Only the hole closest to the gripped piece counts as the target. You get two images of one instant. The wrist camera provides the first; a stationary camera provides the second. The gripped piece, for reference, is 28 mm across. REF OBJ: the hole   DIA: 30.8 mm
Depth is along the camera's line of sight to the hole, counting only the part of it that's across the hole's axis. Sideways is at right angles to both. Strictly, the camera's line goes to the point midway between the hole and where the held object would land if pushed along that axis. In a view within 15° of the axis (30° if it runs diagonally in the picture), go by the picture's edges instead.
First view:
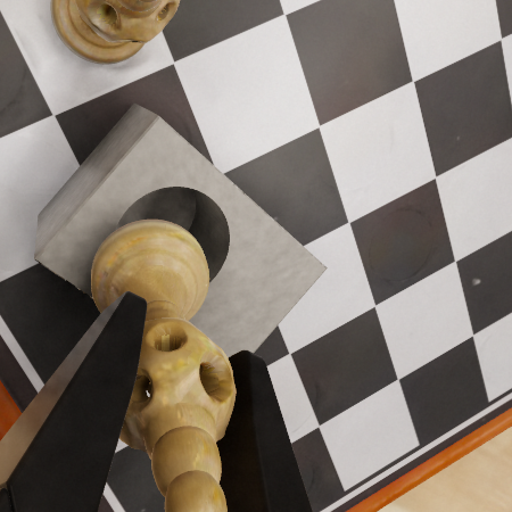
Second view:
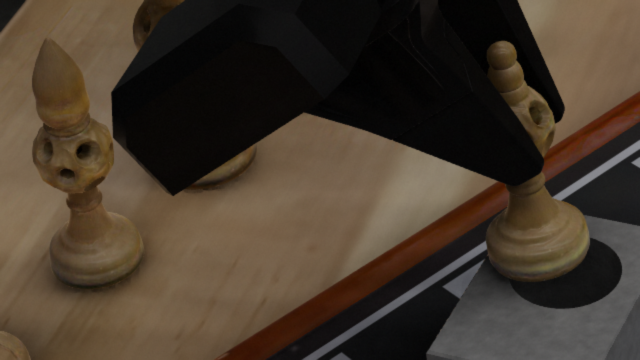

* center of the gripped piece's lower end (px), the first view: (149, 268)
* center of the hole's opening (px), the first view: (172, 245)
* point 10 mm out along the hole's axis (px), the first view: (182, 260)
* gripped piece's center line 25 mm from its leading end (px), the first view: (158, 326)
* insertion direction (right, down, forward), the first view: [-0.27, -0.24, 0.93]
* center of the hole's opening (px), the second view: (565, 271)
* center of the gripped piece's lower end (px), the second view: (540, 253)
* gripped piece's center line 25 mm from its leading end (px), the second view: (525, 178)
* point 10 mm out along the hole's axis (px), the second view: (562, 242)
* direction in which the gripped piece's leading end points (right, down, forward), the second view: [0.22, 0.82, 0.52]
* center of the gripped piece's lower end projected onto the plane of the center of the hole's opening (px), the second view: (541, 261)
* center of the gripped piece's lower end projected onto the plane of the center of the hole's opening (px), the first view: (147, 264)

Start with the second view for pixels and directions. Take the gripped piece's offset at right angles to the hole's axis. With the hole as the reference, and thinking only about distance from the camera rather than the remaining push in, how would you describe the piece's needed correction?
Closer to the camera

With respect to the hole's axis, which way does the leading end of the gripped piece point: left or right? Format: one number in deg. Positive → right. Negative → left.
5.6

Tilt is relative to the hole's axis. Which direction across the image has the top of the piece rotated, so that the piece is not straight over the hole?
Left

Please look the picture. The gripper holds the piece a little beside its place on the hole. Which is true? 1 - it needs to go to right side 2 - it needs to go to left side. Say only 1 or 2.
1

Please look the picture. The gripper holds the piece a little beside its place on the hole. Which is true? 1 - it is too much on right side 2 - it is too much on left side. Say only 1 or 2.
2

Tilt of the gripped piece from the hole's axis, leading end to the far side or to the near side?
near side

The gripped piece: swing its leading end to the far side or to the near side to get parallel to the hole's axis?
far side
